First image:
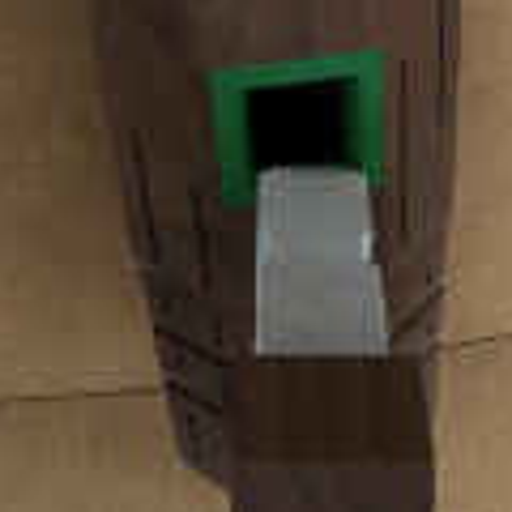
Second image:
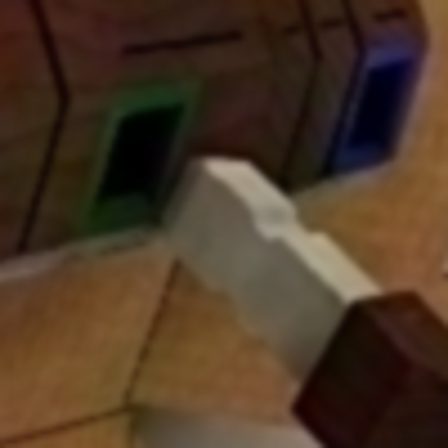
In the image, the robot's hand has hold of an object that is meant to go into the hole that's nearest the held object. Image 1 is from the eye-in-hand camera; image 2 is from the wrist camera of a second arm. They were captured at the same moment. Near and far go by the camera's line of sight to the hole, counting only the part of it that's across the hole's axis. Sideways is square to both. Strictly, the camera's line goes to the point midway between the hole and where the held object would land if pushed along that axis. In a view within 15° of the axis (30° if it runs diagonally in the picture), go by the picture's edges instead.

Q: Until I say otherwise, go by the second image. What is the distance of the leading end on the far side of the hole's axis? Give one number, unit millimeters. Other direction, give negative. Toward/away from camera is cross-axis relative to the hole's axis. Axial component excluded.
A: 4.0
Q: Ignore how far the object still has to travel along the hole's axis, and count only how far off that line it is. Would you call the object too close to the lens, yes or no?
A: No
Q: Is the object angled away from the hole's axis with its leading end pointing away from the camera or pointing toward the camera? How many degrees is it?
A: Toward, 3°
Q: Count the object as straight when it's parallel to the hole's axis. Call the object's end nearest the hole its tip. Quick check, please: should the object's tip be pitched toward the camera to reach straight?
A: No
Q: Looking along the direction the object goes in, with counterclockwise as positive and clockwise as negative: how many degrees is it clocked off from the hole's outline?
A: -6°
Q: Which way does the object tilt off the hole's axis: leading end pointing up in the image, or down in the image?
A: Up
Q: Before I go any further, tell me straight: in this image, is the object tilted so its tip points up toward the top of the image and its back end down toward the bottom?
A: Yes
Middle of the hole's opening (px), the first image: [301, 132]
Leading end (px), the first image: [308, 195]
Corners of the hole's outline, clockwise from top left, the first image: [240, 91], [355, 76], [357, 169], [248, 184]
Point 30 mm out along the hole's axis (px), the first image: [349, 296]
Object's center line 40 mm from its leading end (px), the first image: [323, 467]
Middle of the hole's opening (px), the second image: [138, 160]
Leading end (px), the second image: [190, 187]
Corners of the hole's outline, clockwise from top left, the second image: [123, 115], [181, 106], [151, 204], [92, 215]
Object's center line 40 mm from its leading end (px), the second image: [381, 380]
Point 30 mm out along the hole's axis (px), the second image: [289, 271]
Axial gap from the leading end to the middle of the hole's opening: 7.5 mm
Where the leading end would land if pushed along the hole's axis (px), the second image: [154, 161]
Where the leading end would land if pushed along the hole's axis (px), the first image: [298, 159]
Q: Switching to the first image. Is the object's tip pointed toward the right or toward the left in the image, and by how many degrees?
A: Toward the right, 7°
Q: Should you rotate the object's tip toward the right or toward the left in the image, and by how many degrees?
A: Toward the left, 7°
